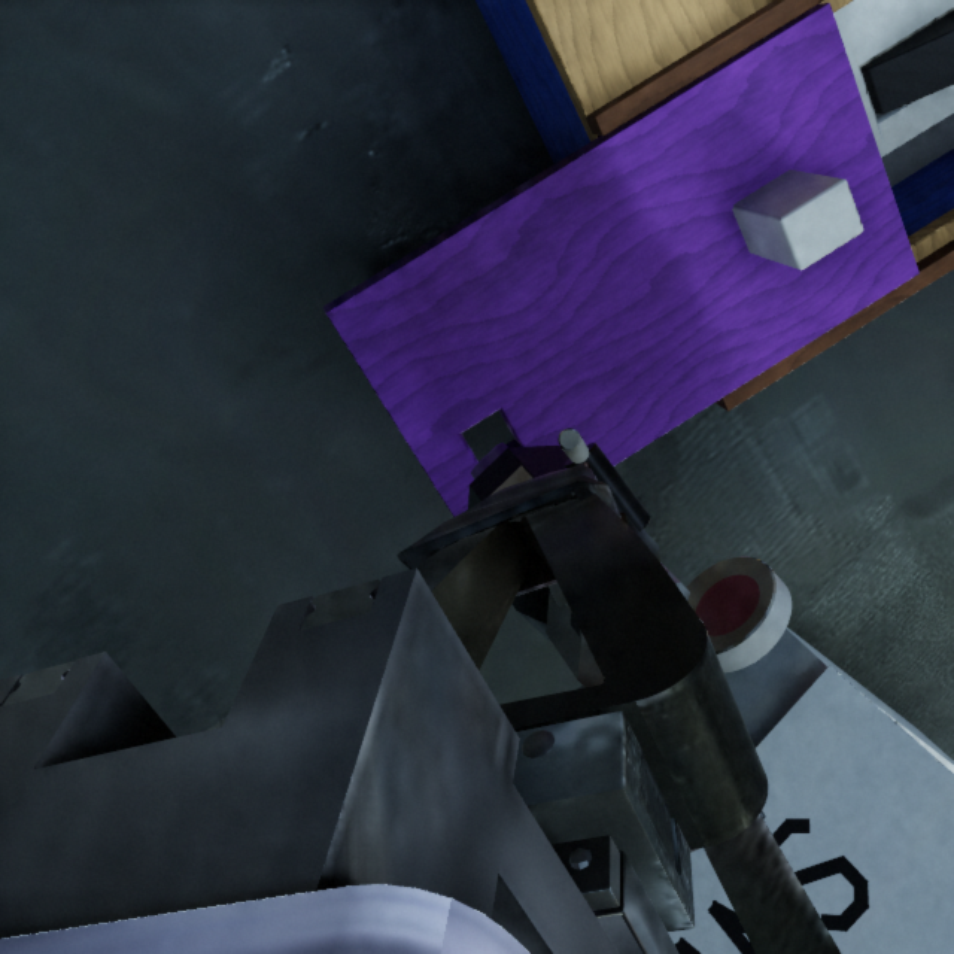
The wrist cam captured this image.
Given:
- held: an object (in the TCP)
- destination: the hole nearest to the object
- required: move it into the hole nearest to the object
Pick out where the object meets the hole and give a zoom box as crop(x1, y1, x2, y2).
crop(370, 360, 530, 520)
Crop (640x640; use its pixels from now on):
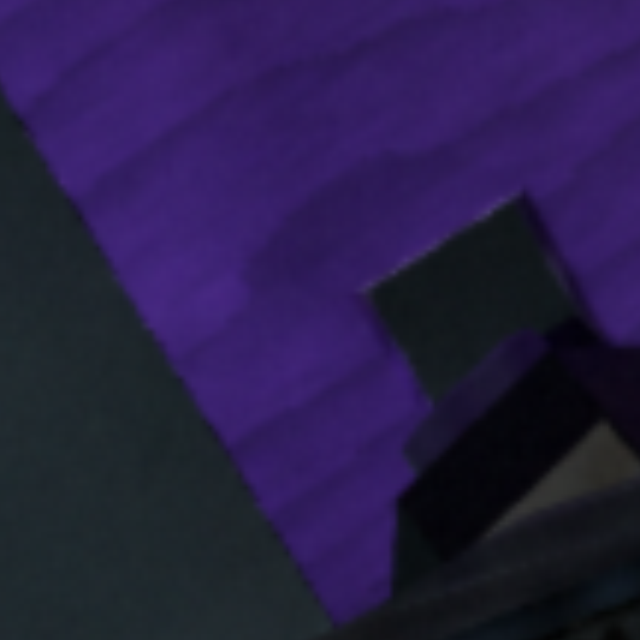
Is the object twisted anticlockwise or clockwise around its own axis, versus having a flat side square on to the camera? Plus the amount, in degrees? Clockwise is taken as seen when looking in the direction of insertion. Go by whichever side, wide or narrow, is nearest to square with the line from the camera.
Anticlockwise, 5°
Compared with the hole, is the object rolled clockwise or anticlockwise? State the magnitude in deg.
Anticlockwise, 13°
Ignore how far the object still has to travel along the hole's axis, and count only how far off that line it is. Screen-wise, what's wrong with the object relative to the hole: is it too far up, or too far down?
It's too far up on the screen.
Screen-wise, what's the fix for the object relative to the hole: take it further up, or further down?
Take it further down on the screen.
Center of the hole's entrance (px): (488, 319)
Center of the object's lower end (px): (499, 420)
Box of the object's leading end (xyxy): [402, 323, 596, 515]
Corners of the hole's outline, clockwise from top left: (363, 294), (525, 192), (610, 344), (451, 444)
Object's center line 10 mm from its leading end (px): (551, 483)
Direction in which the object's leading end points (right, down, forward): [-0.27, -0.35, 0.90]
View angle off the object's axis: 26°
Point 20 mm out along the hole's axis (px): (583, 432)
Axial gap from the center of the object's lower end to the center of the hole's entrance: 21.2 mm
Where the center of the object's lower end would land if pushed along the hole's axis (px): (404, 300)
